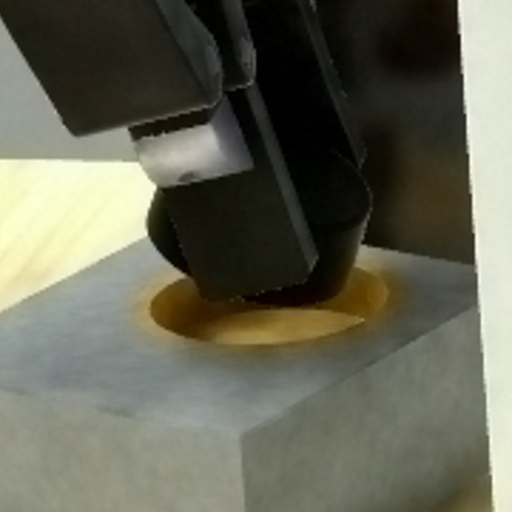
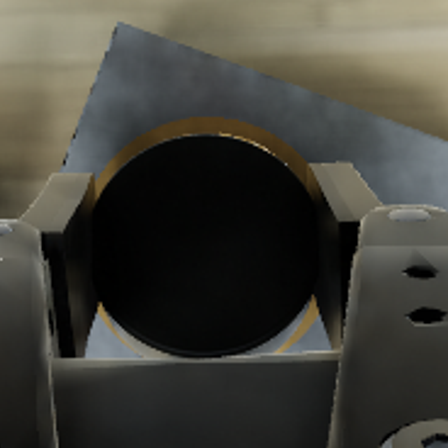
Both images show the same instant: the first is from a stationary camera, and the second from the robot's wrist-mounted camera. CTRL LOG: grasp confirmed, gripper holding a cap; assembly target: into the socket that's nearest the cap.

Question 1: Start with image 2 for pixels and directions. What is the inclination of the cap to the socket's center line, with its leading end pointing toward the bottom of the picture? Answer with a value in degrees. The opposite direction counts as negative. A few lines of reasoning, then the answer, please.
Leading end at (205, 268)
10 mm back along its center line: (204, 251)
If it were straight, that would be at (200, 274)
The difference has a component of 21.9 px toward the top of the picture
At about 5.96 px/mm, that's 21.9 / 5.96 = 3.7 mm
Its back end leans asin(3.7 / 10) = 22° that way, so its leading end points toward the bottom of the picture
=> 22
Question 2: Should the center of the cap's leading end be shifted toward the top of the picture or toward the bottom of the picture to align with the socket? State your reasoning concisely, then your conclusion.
Leading end at (205, 268), socket at (206, 247)
Gap along the axis ≈ 10.5 mm
Pushed straight in, it lands at (211, 262)
Its miss has a component of 15.0 px toward the bottom of the picture
Scale that way ≈ 5.19 px/mm
Offset = 15.0 / 5.19 = 2.9 mm
=> up
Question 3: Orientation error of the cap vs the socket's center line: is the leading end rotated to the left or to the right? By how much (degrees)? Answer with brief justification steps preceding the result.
Leading end at (205, 268)
10 mm back along its center line: (204, 251)
If it were straight, that would be at (200, 274)
The difference has a component of 4.3 px to the right
At about 6.0 px/mm, that's 4.3 / 6.0 = 0.7 mm
Its back end leans asin(0.7 / 10) = 4° that way, so its leading end points to the left
=> 4° left
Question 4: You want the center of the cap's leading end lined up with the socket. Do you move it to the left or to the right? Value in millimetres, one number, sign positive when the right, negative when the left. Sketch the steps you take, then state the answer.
Leading end at (205, 268), socket at (206, 247)
Gap along the axis ≈ 10.5 mm
Pushed straight in, it lands at (211, 262)
Its miss has a component of 4.7 px to the right
Scale that way ≈ 5.22 px/mm
Offset = 4.7 / 5.22 = 0.9 mm
=> -0.9
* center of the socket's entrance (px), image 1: (268, 300)
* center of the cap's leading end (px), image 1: (248, 248)
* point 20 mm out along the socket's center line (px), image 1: (260, 198)
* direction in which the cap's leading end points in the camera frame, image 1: [-0.26, 0.83, 0.49]
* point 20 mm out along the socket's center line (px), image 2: (194, 256)
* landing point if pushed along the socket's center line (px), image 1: (252, 301)
